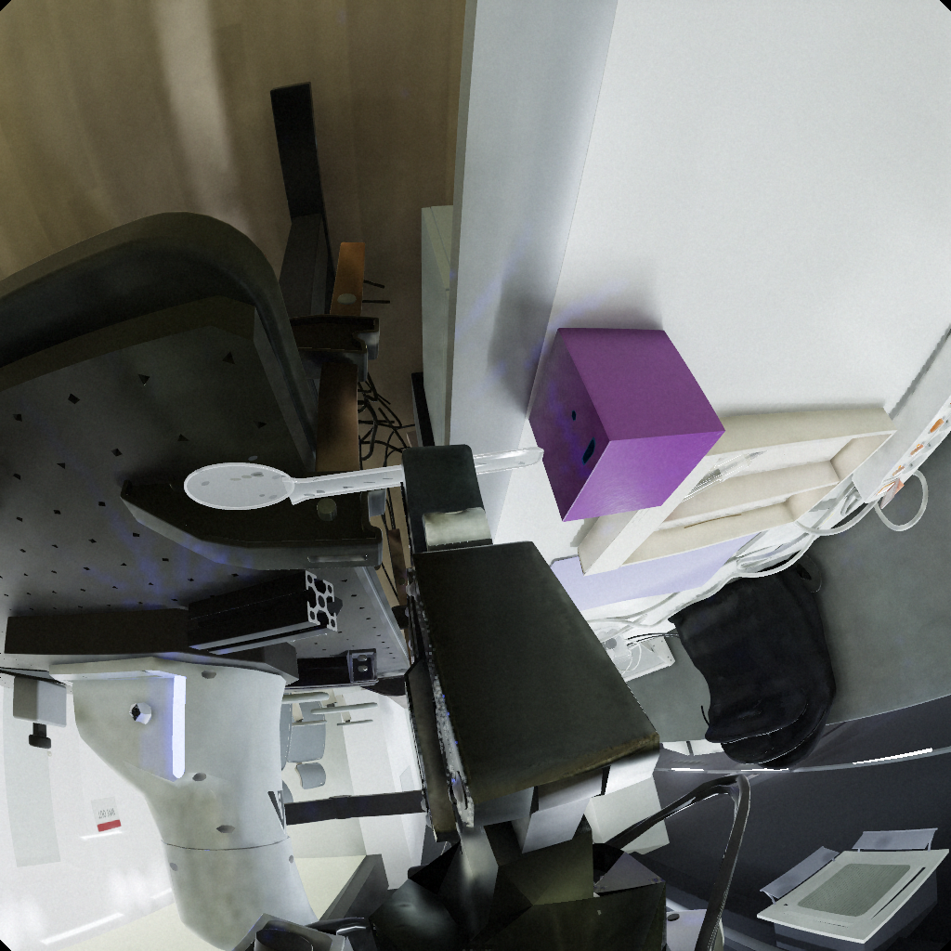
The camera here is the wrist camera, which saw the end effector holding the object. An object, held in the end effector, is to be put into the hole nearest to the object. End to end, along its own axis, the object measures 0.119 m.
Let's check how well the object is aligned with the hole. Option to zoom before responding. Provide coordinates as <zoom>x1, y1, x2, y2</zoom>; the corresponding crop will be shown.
<zoom>490, 350, 650, 510</zoom>
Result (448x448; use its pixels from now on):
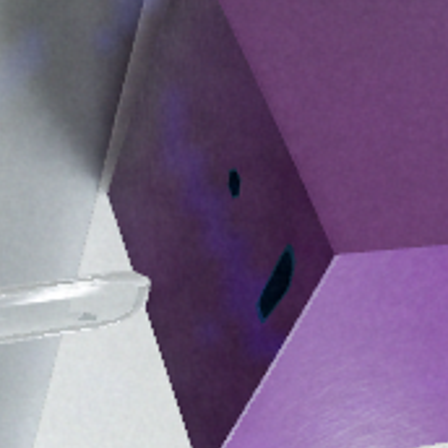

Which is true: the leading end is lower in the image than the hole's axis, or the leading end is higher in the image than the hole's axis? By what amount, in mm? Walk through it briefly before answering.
Leading end at [145, 298], hole at [276, 287]
Gap along the axis ≈ 19.6 mm
Pushed straight in, it lands at [288, 283]
Its miss has a component of 2.4 px up in the image
Scale that way ≈ 7.89 px/mm
Offset = 2.4 / 7.89 = 0.3 mm
Answer: 0.3 mm higher
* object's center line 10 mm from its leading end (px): [66, 307]
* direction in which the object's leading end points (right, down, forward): [0.97, -0.12, 0.22]
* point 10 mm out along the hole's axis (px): [205, 295]
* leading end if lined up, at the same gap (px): [135, 302]
